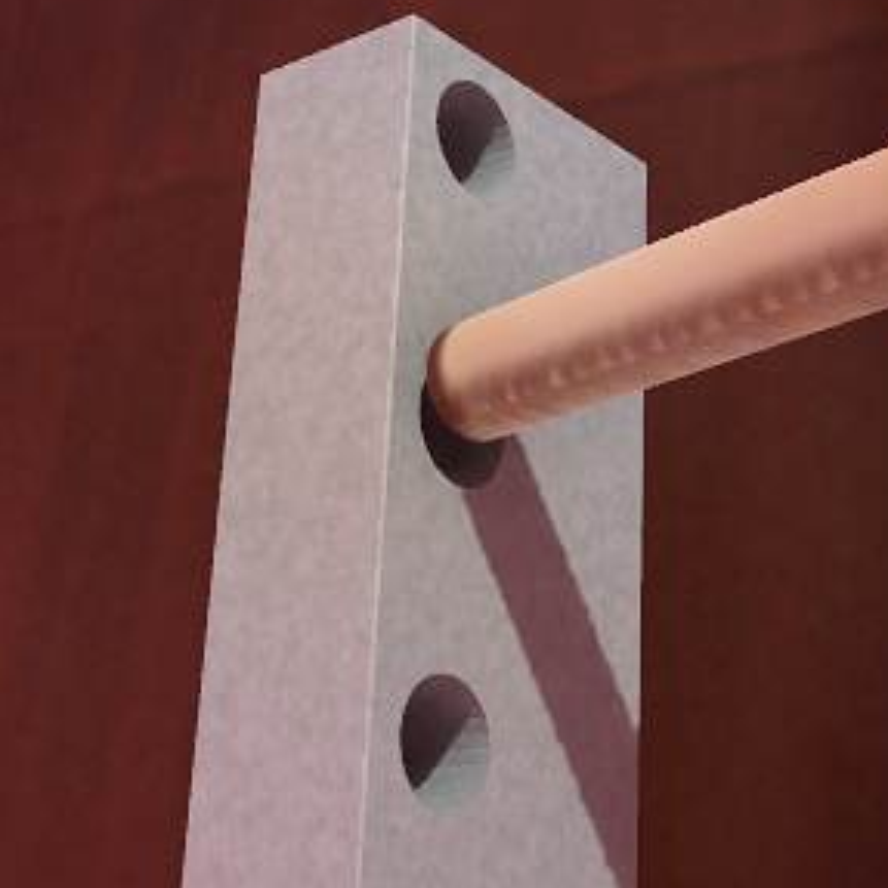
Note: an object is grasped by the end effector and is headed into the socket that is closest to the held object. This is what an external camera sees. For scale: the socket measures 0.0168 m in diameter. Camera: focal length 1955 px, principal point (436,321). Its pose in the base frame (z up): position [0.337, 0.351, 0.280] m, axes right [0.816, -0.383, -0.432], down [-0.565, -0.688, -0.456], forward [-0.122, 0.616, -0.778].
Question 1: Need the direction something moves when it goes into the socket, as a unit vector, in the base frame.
[-0.81, 0.53, -0.25]
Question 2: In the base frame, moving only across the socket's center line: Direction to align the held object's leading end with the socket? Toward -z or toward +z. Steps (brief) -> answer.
Move toward the bottom of the picture ≈ 4.8 mm, along [-0.36, -0.78, -0.51]
Move further from the camera ≈ -0.7 mm, along [0.46, 0.32, -0.83]
z: 4.8 × -0.51 + -0.7 × -0.83 = -1.9 mm
So: -z
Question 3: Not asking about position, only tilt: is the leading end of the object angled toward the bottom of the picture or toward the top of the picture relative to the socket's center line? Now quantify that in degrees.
4° down
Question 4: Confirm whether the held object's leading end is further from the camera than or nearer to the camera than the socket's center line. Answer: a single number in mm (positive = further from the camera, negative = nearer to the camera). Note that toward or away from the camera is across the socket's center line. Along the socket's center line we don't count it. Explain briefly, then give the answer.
Leading end at (473,382), socket at (462,423)
Gap along the axis ≈ 2.6 mm
Pushed straight in, it lands at (457,386)
Its miss has a component of 3.5 px further from the camera
Scale that way ≈ 4.82 px/mm
Offset = 3.5 / 4.82 = 0.7 mm
So: 0.7
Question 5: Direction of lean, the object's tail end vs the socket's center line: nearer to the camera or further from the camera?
Nearer
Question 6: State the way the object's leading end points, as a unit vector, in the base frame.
[-0.75, 0.51, -0.42]
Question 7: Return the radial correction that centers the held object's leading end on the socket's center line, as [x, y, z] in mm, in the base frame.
[-2.1, -4.0, -1.8]
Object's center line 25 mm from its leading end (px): (609,332)
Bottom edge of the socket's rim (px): (477,488)
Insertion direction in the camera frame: [-0.76, 0.21, 0.62]
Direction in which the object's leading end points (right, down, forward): [-0.63, 0.26, 0.73]
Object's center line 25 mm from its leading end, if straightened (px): (634,343)
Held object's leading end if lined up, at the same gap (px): (478,420)
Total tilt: 10°
